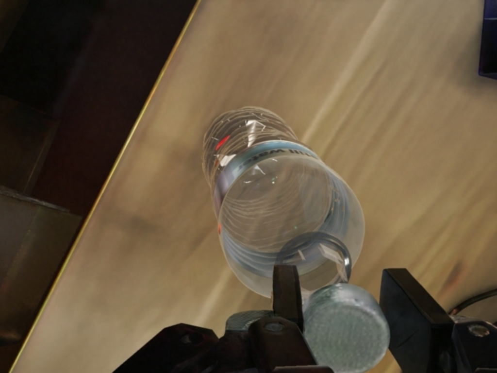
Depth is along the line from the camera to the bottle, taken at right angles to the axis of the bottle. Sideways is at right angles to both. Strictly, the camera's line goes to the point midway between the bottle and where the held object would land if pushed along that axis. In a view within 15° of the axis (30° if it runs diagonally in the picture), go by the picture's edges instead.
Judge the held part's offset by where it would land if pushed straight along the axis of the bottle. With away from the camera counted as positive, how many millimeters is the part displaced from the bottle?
-3.1 mm
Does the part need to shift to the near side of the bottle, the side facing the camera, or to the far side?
far
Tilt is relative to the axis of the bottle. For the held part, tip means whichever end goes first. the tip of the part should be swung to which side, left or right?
left
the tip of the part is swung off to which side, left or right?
right
